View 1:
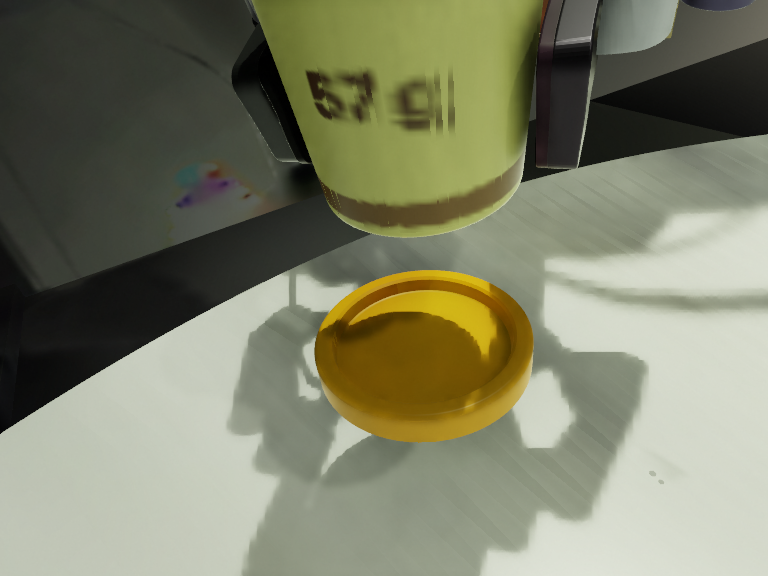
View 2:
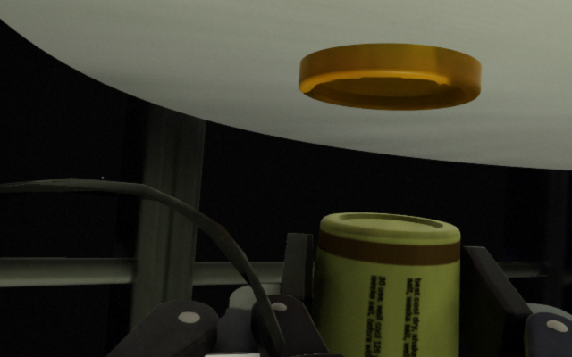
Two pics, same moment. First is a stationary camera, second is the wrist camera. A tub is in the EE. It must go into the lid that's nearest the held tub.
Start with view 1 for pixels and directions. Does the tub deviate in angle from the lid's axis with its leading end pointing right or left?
right

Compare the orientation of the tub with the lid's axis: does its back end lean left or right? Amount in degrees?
left, 2°

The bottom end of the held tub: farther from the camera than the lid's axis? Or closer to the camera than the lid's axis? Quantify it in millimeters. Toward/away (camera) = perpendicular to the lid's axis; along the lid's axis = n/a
farther, 3.1 mm

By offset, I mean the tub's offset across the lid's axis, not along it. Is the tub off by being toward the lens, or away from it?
Away from the lens, 3.1 mm.

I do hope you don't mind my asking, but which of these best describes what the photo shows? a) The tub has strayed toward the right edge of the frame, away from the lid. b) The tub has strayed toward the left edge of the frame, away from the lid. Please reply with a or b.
a

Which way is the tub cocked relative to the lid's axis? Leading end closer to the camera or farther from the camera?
farther

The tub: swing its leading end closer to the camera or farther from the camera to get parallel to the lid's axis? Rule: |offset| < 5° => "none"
closer
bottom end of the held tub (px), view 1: (422, 181)
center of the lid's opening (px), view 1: (420, 331)
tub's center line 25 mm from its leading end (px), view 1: (406, 45)
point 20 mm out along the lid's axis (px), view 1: (412, 259)
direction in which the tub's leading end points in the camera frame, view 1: [0.15, 0.71, 0.68]
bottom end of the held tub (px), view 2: (389, 220)
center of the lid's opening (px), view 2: (387, 94)
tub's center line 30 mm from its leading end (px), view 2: (382, 328)
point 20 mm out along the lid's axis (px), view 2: (382, 164)
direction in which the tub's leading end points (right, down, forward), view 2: [0.05, -1.00, -0.07]
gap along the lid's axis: 35.8 mm
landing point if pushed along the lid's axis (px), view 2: (397, 91)
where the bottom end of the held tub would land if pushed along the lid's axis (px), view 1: (434, 321)

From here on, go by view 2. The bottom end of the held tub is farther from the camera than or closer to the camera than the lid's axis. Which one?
closer

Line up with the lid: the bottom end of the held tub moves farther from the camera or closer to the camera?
farther
